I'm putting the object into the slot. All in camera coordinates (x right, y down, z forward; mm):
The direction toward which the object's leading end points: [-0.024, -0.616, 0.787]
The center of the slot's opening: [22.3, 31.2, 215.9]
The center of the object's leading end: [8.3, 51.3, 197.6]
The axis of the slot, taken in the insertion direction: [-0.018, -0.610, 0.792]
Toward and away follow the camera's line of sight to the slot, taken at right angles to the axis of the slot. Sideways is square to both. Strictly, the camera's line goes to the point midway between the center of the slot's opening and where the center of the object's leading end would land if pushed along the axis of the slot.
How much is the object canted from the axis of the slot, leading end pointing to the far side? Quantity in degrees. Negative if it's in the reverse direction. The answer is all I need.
0
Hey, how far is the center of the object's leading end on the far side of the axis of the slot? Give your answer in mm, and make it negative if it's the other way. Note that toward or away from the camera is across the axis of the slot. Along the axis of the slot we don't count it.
3.1
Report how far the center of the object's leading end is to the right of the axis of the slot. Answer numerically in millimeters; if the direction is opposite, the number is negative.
-14.9
